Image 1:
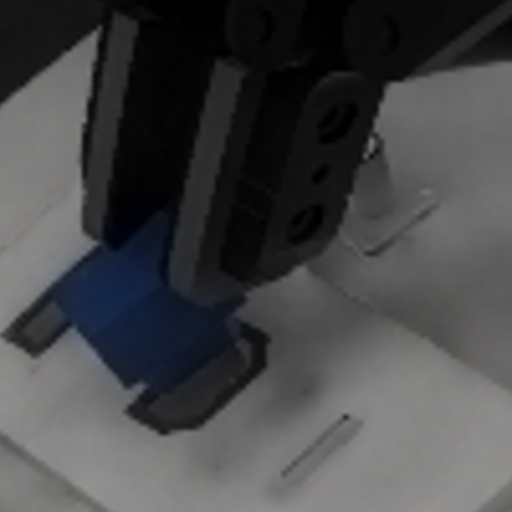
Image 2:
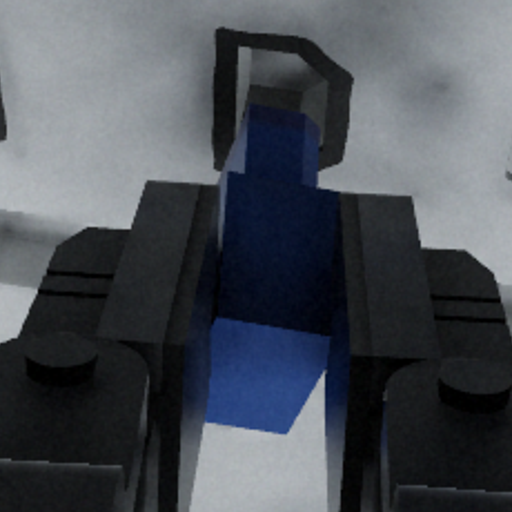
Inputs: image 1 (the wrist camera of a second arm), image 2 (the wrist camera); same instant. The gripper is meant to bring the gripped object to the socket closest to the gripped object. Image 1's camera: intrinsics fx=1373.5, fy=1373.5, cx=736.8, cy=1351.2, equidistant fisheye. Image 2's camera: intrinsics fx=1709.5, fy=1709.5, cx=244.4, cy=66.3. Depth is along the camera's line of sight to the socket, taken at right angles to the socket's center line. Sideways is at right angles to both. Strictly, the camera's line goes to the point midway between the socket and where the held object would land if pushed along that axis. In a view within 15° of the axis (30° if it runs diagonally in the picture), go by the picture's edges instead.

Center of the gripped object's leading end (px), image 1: (190, 353)
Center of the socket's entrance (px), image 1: (203, 378)
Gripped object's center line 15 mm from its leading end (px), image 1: (157, 307)
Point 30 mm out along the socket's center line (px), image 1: (137, 265)
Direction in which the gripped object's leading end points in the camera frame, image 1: [-0.04, -0.20, 0.98]
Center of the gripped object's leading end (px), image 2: (267, 154)
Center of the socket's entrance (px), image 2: (279, 111)
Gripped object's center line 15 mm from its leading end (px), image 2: (259, 276)
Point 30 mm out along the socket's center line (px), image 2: (234, 338)
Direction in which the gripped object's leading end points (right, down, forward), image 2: [0.06, -0.79, 0.62]
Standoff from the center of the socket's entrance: 6.6 mm
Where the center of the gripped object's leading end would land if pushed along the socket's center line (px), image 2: (277, 108)
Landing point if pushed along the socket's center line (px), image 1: (204, 376)
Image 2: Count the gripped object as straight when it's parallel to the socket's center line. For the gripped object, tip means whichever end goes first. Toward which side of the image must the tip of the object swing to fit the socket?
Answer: Right
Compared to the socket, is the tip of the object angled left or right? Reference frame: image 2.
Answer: Left.
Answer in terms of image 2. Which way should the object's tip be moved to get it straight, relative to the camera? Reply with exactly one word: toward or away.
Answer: away
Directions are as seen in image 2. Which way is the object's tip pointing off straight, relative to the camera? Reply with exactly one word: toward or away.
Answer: toward
